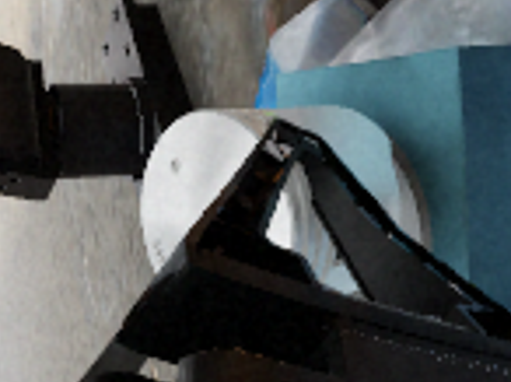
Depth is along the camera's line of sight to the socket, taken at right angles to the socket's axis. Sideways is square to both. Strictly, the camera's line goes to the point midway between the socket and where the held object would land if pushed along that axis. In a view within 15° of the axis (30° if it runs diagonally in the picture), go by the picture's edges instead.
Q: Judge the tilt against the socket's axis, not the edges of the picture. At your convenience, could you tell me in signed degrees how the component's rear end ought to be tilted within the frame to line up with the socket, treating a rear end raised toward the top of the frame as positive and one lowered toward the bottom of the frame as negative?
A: +2°

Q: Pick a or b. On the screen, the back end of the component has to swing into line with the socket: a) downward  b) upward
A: b

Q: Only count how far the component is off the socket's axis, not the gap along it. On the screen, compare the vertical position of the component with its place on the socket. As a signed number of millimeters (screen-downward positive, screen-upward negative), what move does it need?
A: +10 mm

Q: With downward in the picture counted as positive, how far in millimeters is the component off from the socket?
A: -10 mm

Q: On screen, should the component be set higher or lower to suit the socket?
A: lower

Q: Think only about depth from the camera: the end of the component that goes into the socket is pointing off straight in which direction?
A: Away from the camera

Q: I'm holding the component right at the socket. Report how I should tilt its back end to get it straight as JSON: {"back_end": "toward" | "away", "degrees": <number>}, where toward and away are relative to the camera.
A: {"back_end": "away", "degrees": 17}
